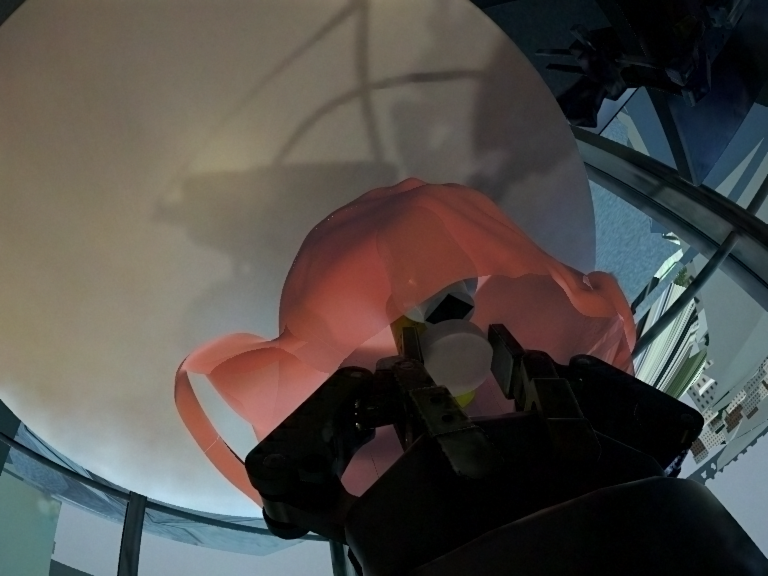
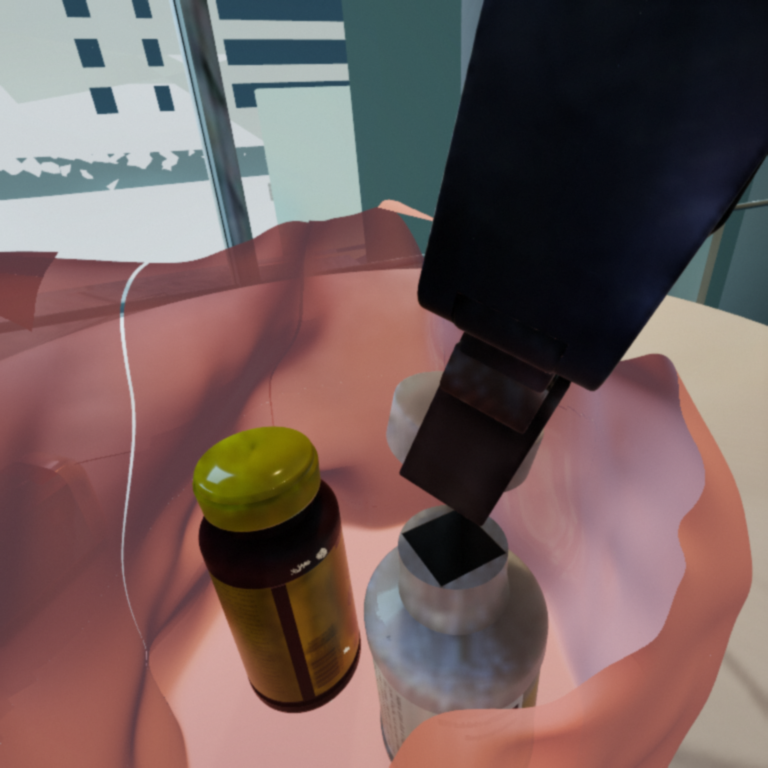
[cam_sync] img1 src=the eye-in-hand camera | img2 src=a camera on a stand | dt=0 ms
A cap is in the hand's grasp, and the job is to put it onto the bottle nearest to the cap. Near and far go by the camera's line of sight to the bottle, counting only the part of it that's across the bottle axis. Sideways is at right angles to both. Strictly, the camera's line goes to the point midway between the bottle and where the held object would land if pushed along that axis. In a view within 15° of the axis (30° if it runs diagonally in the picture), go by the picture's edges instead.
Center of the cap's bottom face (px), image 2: [457, 444]
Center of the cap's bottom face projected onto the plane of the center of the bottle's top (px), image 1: [434, 317]
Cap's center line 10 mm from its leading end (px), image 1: [455, 364]
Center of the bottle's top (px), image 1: [449, 313]
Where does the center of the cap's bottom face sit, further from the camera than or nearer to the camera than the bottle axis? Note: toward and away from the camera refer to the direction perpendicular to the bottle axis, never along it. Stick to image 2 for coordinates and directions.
Further
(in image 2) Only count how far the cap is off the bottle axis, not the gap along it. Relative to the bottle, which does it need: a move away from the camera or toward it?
toward
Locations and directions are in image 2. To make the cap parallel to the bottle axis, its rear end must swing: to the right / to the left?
Left
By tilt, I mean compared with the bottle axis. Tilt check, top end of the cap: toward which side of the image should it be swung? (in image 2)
Left
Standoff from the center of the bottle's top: 27 mm
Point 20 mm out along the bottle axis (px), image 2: [451, 487]
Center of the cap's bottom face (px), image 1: [450, 352]
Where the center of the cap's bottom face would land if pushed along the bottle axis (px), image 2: [458, 520]
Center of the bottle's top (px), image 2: [452, 542]
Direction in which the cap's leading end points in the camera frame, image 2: [-0.16, 0.87, 0.46]
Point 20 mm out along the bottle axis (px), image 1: [462, 338]
